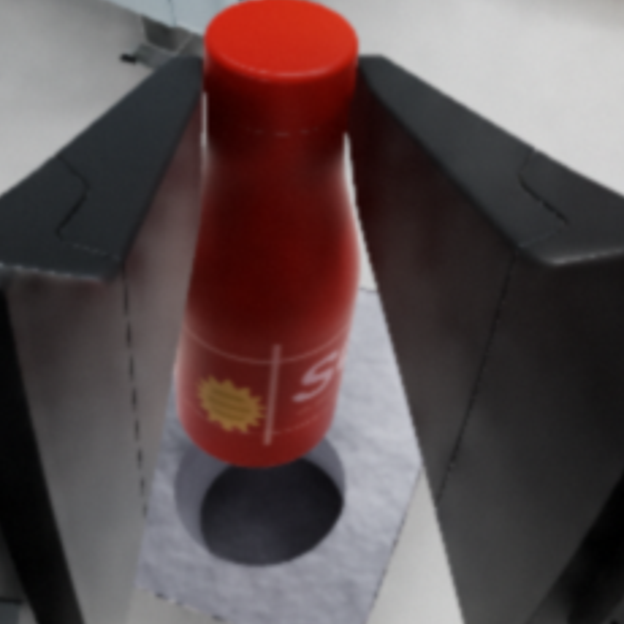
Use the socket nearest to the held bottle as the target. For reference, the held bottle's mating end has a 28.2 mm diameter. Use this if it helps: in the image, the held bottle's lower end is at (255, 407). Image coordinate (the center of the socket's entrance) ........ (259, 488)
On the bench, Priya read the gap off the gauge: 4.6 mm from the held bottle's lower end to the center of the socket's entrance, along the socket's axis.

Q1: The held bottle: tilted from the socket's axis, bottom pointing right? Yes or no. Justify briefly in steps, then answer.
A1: Bottom at (255, 407)
50 mm back along its center line: (270, 218)
If it were straight, that would be at (222, 299)
The difference has a component of 47.7 px right
At about 7.44 px/mm, that's 47.7 / 7.44 = 6.4 mm
Its top leans asin(6.4 / 50) = 7° that way, so its bottom points left
Answer: No

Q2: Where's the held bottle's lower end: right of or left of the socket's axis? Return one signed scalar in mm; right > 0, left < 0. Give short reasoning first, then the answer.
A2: Bottom at (255, 407), socket at (259, 488)
Gap along the axis ≈ 4.6 mm
Pushed straight in, it lands at (257, 414)
Its miss has a component of 0.1 px left
Scale that way ≈ 5.6 px/mm
Offset = 0.1 / 5.6 = 0.0 mm
Answer: 0.0

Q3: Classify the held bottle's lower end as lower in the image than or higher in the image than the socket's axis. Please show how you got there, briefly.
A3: Bottom at (255, 407), socket at (259, 488)
Gap along the axis ≈ 4.6 mm
Pushed straight in, it lands at (257, 414)
Its miss has a component of 73.4 px up in the image
Scale that way ≈ 5.01 px/mm
Offset = 73.4 / 5.01 = 14.7 mm
Answer: Higher

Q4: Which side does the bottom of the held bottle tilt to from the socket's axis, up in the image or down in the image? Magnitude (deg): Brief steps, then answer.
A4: Bottom at (255, 407)
50 mm back along its center line: (270, 218)
If it were straight, that would be at (222, 299)
The difference has a component of 85.4 px up in the image
At about 6.38 px/mm, that's 85.4 / 6.38 = 13.4 mm
Its top leans asin(13.4 / 50) = 16° that way, so its bottom points down in the image
Answer: Down, 16°

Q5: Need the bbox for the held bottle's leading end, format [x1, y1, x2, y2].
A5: [178, 350, 333, 471]

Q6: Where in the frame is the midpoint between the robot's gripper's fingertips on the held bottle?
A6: (266, 93)

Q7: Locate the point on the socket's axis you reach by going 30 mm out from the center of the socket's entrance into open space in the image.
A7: (242, 449)
